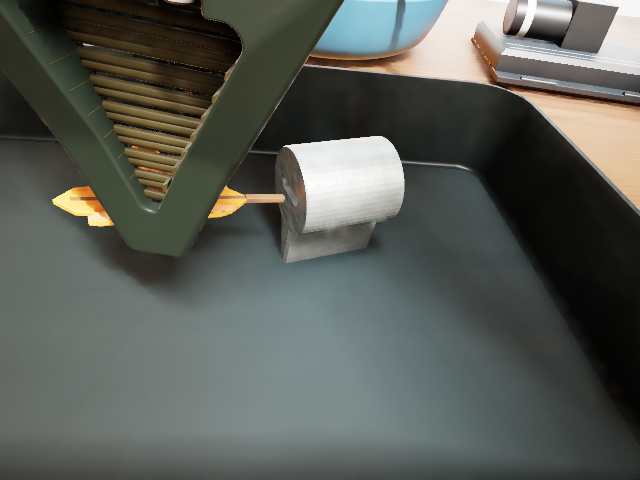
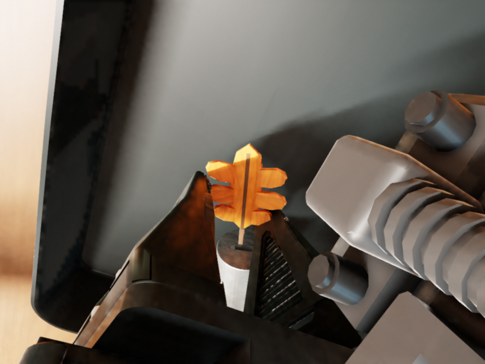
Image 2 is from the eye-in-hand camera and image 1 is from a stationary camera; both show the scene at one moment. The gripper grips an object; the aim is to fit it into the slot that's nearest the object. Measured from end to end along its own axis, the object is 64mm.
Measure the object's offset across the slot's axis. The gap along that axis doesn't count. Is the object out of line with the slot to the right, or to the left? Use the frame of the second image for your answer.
left
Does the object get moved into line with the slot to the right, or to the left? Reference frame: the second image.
right
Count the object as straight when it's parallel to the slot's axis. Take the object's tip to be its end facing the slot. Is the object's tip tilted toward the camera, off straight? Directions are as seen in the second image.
No.
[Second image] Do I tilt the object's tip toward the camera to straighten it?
Yes.
